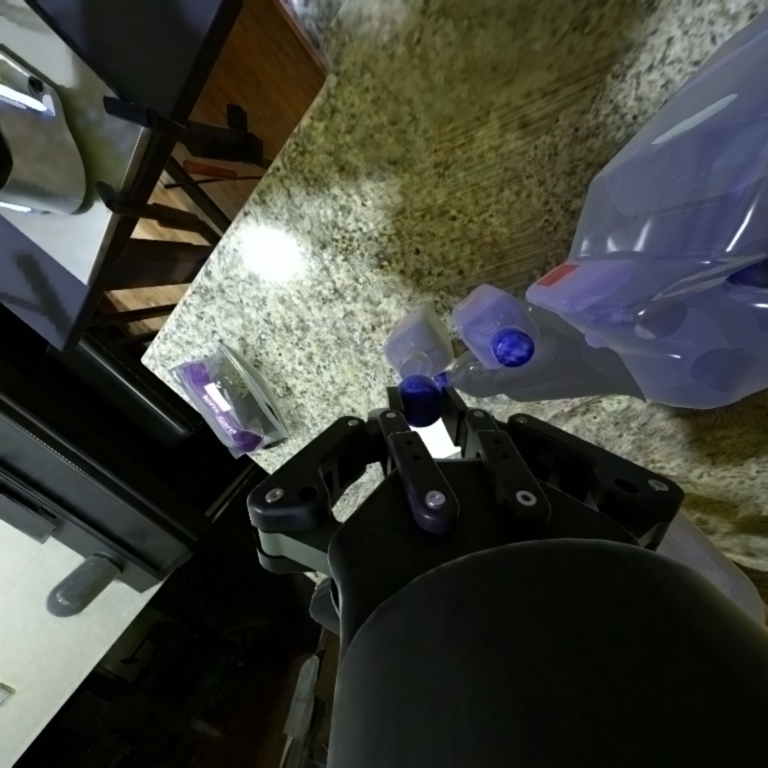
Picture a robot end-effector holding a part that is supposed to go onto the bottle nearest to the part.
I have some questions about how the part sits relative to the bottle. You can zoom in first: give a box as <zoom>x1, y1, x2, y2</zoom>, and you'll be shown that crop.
<zoom>350, 320, 480, 450</zoom>
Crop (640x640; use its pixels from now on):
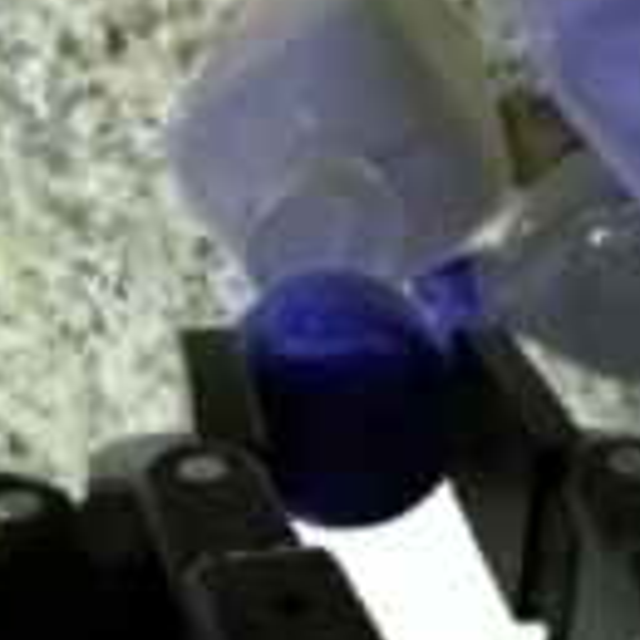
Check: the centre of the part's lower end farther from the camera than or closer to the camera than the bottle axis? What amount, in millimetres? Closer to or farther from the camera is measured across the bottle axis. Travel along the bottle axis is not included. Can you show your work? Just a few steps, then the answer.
Leading end at (329, 372), bottle at (318, 260)
Gap along the axis ≈ 57.9 mm
Pushed straight on, it lands at (344, 223)
Its miss has a component of 40.2 px closer to the camera
Scale that way ≈ 5.19 px/mm
Offset = 40.2 / 5.19 = 7.7 mm
Final answer: closer, 7.7 mm
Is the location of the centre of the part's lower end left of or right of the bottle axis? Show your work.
Leading end at (329, 372), bottle at (318, 260)
Gap along the axis ≈ 57.9 mm
Pushed straight on, it lands at (344, 223)
Its miss has a component of 21.8 px right
Scale that way ≈ 5.61 px/mm
Offset = 21.8 / 5.61 = 3.9 mm
Final answer: right
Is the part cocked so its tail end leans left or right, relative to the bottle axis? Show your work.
Leading end at (329, 372)
10 mm back along its center line: (341, 405)
If it were straight, that would be at (326, 407)
The difference has a component of 14.3 px right
At about 7.71 px/mm, that's 14.3 / 7.71 = 1.9 mm
Its tail end leans asin(1.9 / 10) = 11° that way, so its leading end points left
Final answer: right
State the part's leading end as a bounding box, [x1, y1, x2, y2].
[219, 269, 440, 469]
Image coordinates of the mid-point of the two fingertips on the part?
(335, 393)
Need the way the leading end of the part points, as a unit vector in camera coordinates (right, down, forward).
[-0.03, -0.39, 0.92]
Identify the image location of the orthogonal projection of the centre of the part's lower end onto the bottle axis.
(296, 417)
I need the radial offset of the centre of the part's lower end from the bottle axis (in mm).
8.7 mm
